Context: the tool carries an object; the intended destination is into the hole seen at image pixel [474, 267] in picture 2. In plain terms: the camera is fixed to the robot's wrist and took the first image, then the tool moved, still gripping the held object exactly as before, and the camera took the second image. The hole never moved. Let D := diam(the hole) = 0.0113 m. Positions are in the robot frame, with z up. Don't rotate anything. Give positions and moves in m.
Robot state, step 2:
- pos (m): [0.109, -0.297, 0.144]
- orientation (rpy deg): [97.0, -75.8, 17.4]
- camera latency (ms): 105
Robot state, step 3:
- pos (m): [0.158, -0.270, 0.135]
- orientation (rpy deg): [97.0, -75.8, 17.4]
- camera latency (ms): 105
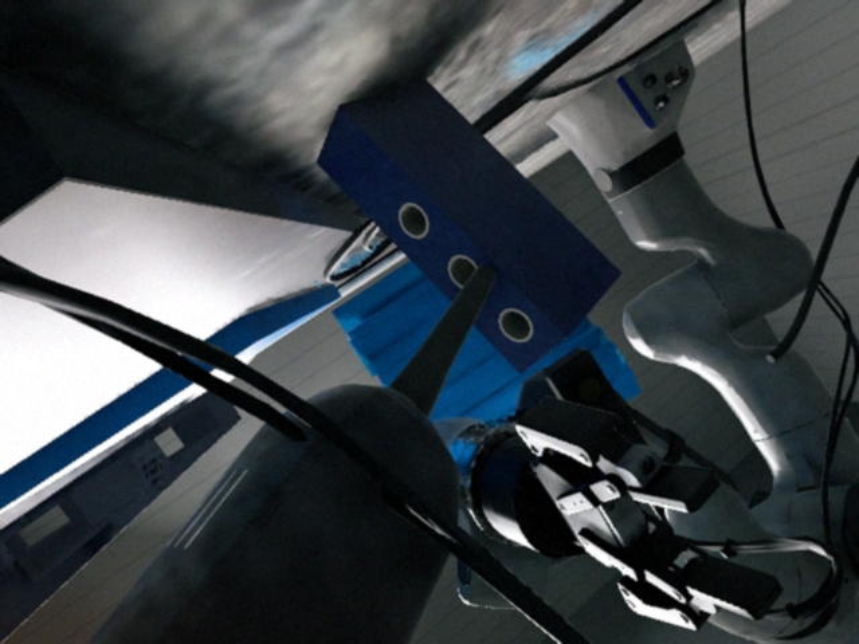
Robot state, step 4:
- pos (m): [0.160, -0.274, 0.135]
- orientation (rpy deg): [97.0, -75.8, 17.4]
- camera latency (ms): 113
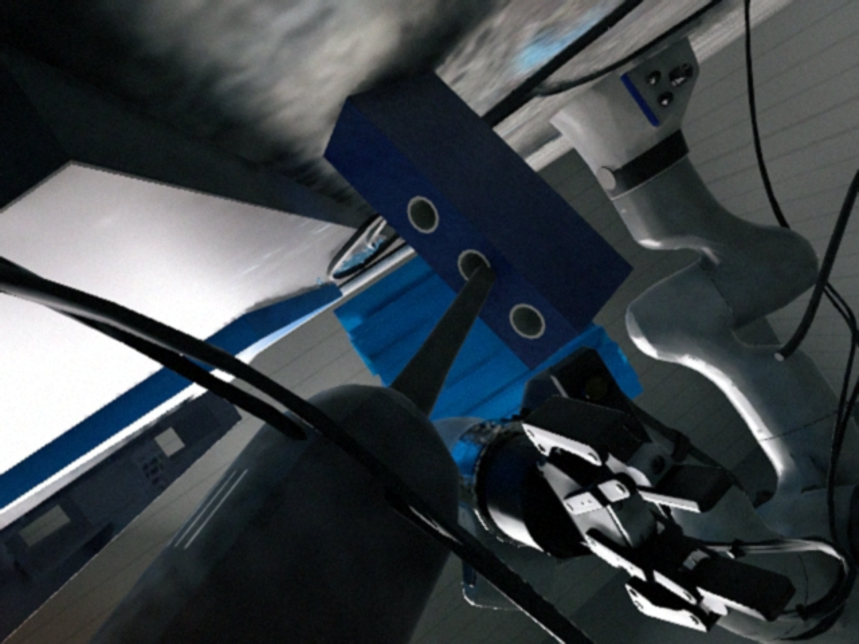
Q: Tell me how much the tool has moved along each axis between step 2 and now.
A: [0.051, 0.023, -0.009]
